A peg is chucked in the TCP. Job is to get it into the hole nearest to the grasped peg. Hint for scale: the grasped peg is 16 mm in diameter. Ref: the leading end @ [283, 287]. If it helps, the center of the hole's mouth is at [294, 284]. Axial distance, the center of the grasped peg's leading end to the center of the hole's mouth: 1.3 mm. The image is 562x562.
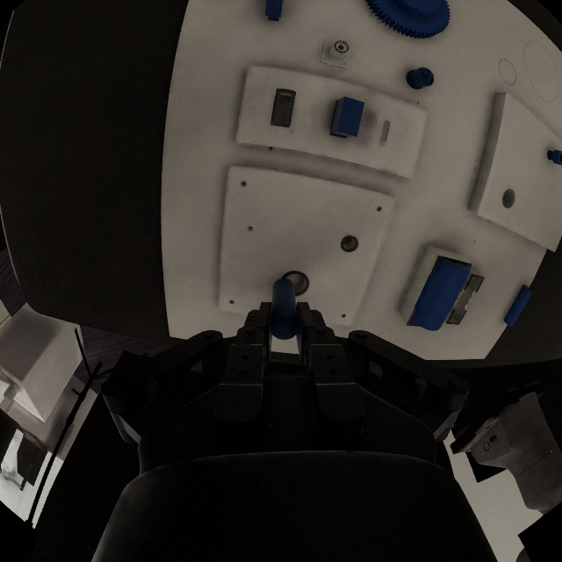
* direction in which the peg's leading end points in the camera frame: [0.00, -0.45, 0.89]
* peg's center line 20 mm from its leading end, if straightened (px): [284, 303]
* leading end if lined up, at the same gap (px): [294, 285]
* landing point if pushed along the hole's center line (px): [283, 286]

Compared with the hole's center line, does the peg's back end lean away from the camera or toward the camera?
toward
